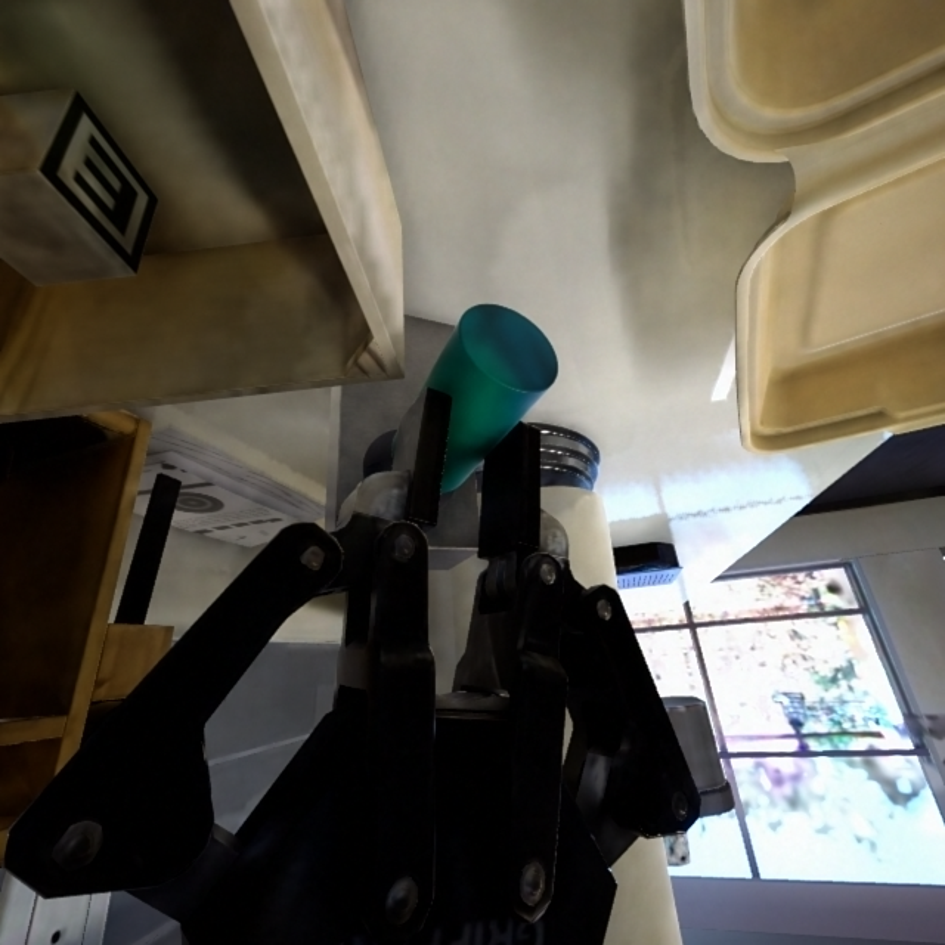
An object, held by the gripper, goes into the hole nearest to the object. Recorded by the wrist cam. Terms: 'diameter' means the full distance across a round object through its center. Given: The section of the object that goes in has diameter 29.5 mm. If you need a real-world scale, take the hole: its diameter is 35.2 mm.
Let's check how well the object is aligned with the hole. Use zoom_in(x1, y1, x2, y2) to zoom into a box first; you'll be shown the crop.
zoom_in(300, 260, 610, 570)
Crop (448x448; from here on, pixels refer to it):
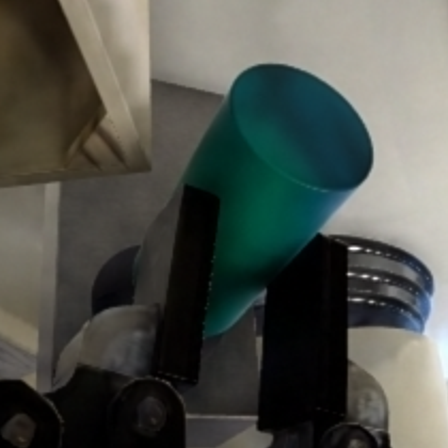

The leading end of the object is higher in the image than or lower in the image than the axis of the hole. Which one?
Higher

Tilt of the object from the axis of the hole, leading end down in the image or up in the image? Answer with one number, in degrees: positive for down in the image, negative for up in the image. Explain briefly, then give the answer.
Leading end at [189, 284]
50 mm back along its center line: [282, 154]
If it were straight, that would be at [273, 171]
The difference has a component of 20.9 px up in the image
At about 4.38 px/mm, that's 20.9 / 4.38 = 4.8 mm
Its rear end leans asin(4.8 / 50) = 6° that way, so its leading end points down in the image
=> 6
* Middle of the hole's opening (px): [161, 305]
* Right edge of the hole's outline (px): [226, 316]
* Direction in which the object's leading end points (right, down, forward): [-0.42, 0.46, 0.78]
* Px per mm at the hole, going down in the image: 3.6
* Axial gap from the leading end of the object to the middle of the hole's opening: 7.6 mm
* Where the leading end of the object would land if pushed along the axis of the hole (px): [180, 296]
